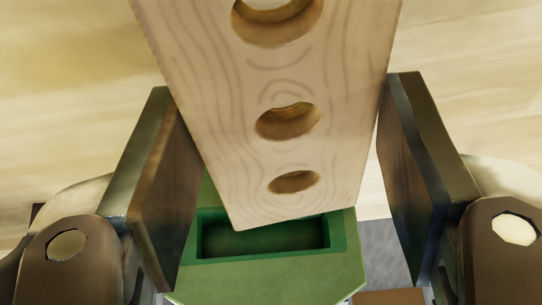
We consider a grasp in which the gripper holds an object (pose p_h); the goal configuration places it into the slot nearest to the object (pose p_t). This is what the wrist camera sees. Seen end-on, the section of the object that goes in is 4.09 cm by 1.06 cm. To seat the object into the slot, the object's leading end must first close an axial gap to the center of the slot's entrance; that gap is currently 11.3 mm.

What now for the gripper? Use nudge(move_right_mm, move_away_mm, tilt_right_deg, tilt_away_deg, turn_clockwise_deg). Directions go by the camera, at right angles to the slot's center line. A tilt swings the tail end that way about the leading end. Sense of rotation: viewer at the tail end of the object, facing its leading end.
nudge(-9.1, -6.7, 7, -2, 6)
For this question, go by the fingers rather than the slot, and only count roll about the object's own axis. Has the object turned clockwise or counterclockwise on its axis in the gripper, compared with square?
counterclockwise
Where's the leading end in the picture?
[293, 207]
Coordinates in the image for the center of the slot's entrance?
[263, 231]
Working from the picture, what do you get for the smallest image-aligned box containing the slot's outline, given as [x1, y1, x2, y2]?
[196, 206, 331, 259]
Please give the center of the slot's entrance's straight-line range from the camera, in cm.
15.5 cm
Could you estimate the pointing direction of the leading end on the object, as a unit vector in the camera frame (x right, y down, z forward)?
[0.09, 0.49, 0.87]
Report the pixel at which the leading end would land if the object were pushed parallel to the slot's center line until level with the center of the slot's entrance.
[291, 217]
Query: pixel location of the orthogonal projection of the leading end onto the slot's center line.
[263, 222]
